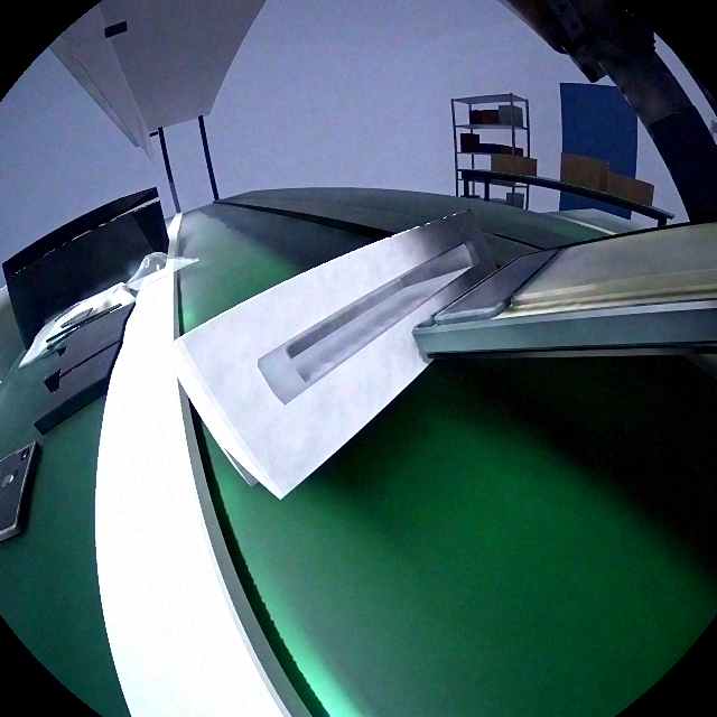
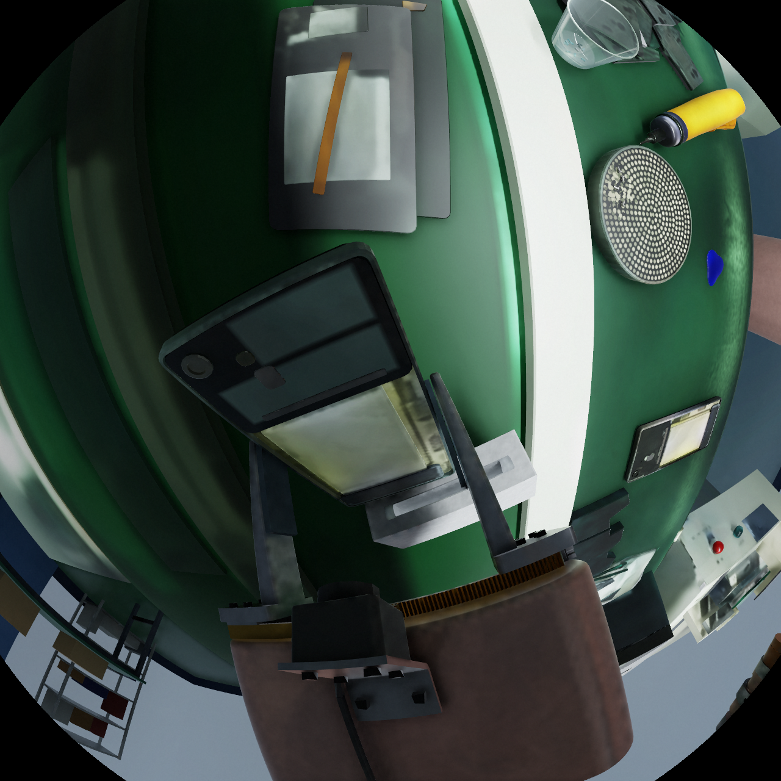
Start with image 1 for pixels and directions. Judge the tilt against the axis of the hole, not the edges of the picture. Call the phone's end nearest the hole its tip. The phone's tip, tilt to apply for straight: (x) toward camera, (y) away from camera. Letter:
x
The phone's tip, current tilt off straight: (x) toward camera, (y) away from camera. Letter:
y
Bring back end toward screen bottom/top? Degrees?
Toward screen top, 2°
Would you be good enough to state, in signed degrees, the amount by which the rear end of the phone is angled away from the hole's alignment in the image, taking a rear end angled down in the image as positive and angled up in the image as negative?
+2°
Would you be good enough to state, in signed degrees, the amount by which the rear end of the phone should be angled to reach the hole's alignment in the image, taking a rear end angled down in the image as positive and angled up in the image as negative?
-2°
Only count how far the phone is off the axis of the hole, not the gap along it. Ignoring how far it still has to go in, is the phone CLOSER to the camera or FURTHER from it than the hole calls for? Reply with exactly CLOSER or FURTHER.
FURTHER
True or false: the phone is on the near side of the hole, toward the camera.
False
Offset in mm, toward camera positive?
-30.8 mm
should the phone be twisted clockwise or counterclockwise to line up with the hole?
counterclockwise
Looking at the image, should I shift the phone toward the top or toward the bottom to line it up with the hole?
Shift it toward the top of the image.
